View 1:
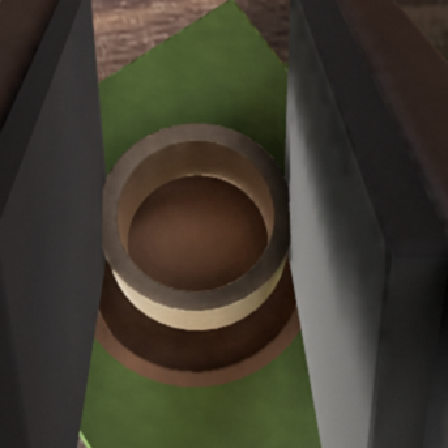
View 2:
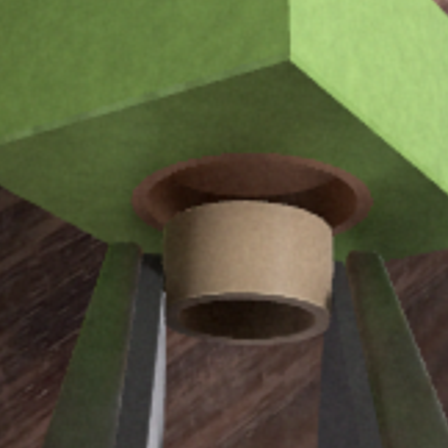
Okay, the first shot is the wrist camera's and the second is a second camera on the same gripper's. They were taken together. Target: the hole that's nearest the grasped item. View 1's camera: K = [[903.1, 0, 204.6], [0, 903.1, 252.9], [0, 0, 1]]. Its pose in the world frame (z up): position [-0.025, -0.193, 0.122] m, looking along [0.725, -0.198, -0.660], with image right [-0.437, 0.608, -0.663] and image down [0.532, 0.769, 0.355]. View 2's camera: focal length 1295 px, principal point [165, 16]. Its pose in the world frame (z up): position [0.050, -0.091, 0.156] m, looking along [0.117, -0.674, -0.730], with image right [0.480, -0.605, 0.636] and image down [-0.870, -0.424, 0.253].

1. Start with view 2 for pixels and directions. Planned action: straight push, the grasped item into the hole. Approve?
Yes. It's lined up and straight, so guide it straight in.
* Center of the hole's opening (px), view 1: [195, 261]
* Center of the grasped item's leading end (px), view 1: [197, 242]
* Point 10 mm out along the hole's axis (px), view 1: [192, 241]
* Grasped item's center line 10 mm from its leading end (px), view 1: [195, 217]
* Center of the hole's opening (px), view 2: [251, 204]
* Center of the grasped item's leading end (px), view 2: [247, 231]
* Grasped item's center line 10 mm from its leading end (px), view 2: [246, 312]
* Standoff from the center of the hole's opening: 3 mm
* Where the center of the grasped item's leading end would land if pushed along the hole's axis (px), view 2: [247, 209]
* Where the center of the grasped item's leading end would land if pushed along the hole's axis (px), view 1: [198, 248]
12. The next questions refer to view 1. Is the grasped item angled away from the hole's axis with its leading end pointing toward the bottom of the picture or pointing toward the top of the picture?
Down
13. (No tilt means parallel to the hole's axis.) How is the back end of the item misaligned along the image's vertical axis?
Tilted up
